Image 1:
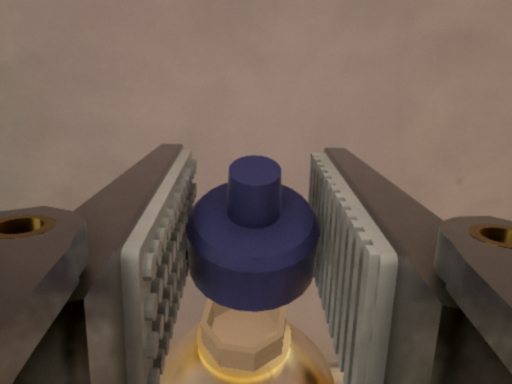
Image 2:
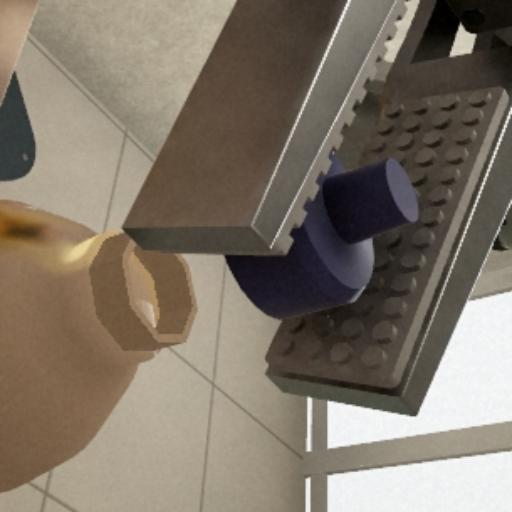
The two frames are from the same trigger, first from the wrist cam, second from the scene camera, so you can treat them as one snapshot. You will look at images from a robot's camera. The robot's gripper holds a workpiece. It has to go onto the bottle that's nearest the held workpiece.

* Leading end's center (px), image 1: (252, 260)
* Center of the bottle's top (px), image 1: (244, 315)
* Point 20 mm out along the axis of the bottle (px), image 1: (244, 252)
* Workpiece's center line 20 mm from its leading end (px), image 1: (254, 179)
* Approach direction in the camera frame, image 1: [-0.02, 0.79, 0.62]
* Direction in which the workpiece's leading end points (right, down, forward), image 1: [-0.03, 0.79, 0.61]
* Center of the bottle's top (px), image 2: (161, 284)
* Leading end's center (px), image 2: (261, 236)
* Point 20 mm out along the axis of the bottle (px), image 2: (268, 250)
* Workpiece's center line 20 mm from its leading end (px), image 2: (388, 194)
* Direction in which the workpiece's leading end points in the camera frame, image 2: [-0.73, 0.35, 0.59]
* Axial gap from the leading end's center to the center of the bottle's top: 19.5 mm
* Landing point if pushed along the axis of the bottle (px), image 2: (157, 270)
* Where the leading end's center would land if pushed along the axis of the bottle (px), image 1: (251, 322)
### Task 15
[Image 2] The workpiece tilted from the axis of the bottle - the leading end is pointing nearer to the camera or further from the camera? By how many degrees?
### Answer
Further, 1°
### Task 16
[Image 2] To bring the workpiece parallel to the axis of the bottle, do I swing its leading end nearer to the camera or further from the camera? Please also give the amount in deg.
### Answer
Nearer, 1°
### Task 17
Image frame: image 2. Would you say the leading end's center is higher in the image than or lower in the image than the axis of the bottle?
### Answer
Higher
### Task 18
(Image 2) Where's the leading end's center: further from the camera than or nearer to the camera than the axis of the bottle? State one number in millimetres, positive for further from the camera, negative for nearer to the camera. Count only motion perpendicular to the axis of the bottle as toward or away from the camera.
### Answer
0.3
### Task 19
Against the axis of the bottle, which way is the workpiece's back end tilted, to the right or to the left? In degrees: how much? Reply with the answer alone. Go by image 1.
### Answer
Right, 1°
